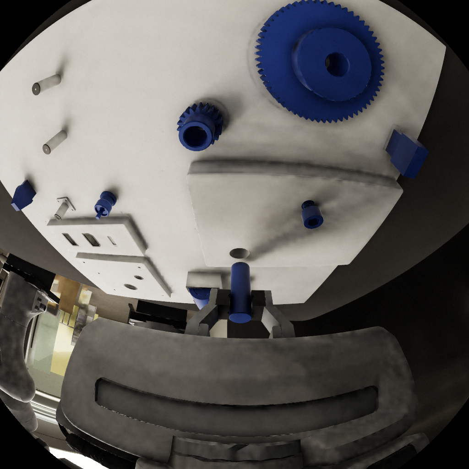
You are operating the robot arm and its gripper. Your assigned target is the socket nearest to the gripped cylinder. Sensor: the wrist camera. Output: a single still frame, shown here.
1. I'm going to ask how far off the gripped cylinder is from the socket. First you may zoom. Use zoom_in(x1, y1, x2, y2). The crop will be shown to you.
zoom_in(190, 240, 300, 350)
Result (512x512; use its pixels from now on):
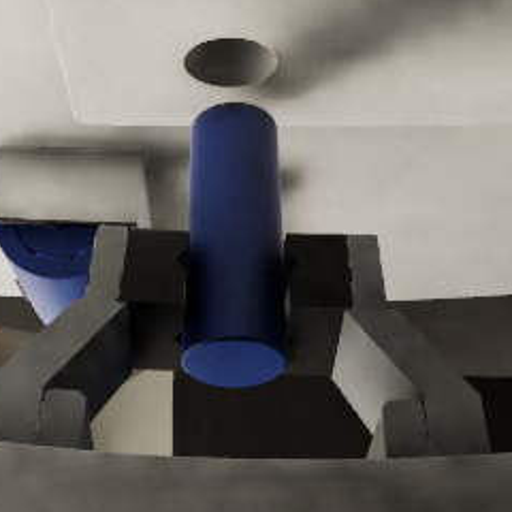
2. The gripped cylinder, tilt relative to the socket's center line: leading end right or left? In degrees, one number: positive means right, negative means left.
0
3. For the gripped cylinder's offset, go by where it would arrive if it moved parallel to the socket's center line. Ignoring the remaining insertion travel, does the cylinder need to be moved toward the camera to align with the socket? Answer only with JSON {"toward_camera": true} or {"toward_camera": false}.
{"toward_camera": true}
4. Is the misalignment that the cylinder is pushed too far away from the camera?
Yes
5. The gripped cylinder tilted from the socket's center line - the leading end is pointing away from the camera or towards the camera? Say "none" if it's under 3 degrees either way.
Away
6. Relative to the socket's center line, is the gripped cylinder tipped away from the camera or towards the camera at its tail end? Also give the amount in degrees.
15 degrees towards
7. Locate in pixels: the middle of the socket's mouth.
(230, 64)
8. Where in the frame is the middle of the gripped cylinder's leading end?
(234, 130)
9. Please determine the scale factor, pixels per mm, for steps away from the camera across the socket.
2.9
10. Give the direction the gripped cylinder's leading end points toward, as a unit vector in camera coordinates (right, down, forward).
[0.02, -0.60, 0.80]
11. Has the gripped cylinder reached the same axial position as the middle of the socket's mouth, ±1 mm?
No
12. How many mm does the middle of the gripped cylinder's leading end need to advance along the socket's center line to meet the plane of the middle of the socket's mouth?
8.4 mm
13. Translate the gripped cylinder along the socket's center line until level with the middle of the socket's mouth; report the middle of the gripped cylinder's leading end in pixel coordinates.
(234, 92)
